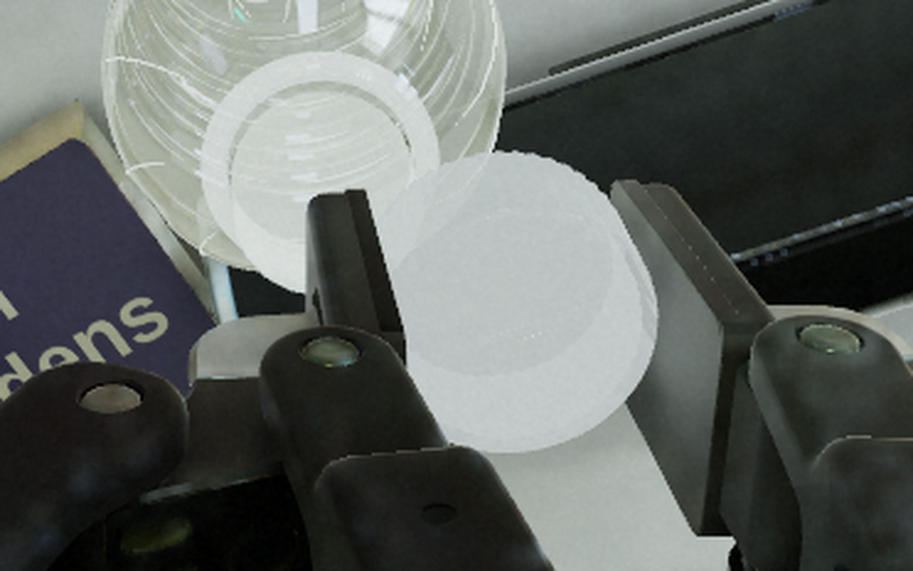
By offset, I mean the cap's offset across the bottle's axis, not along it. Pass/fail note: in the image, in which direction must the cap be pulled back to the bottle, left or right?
Left
